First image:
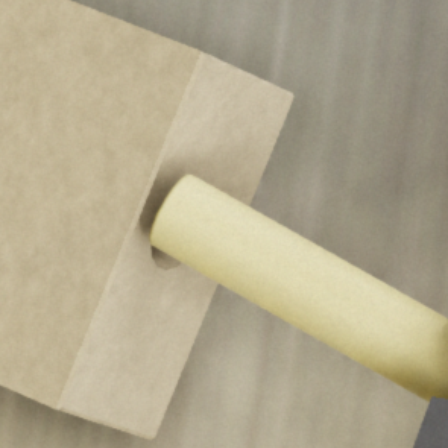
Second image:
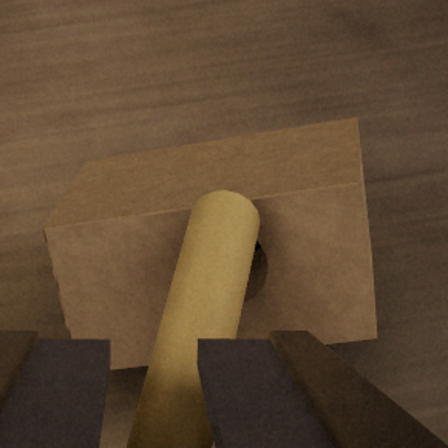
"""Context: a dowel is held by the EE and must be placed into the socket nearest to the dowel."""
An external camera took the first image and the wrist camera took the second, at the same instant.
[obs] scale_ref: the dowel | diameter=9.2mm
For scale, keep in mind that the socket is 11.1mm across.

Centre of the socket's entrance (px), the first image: (180, 224)
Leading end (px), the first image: (168, 208)
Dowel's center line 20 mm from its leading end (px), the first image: (318, 292)
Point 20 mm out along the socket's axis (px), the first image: (319, 281)
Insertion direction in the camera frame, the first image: [-0.78, -0.34, 0.52]
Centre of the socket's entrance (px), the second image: (227, 268)
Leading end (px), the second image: (225, 217)
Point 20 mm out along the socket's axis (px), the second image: (214, 326)
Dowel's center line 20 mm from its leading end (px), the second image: (201, 317)
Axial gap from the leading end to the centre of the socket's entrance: 2.6 mm
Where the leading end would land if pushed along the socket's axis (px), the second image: (227, 211)
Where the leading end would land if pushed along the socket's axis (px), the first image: (151, 200)
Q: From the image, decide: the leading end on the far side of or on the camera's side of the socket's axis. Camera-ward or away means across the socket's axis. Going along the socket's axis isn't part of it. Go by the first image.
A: Camera's side
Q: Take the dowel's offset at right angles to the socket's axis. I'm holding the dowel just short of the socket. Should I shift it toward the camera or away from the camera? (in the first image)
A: I should shift it away from the camera.
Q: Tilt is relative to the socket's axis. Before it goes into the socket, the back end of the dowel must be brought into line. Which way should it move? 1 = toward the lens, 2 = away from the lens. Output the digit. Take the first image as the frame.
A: 1
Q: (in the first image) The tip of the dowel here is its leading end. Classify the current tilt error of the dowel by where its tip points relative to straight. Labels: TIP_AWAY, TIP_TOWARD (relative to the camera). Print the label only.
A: TIP_TOWARD
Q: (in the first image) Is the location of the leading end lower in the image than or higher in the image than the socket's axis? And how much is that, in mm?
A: 1.2 mm higher
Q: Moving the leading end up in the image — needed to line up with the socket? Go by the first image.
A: No
